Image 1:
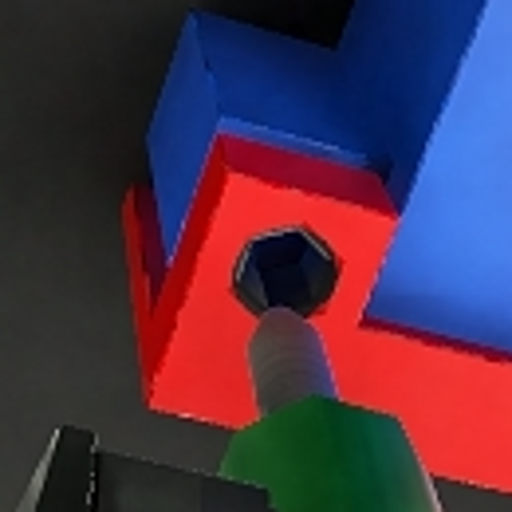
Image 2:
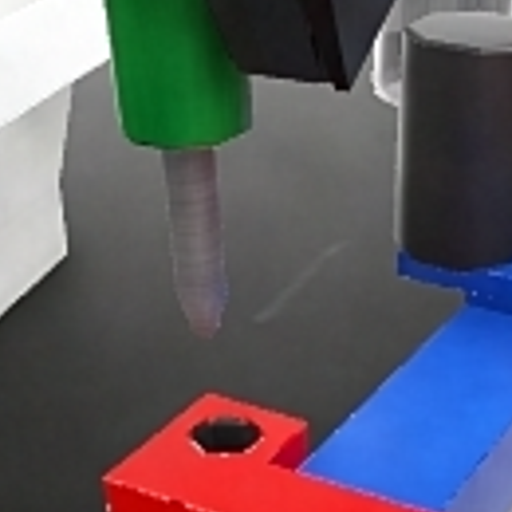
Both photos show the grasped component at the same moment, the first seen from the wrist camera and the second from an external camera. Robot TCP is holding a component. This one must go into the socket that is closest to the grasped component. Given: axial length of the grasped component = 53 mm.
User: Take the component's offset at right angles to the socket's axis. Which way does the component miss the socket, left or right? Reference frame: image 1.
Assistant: left
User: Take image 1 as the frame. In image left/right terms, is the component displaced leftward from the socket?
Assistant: Yes
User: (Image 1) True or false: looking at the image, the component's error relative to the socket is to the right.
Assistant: False
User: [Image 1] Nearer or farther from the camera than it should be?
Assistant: nearer
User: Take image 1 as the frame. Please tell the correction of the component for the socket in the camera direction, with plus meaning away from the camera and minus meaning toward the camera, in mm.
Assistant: +3.0 mm
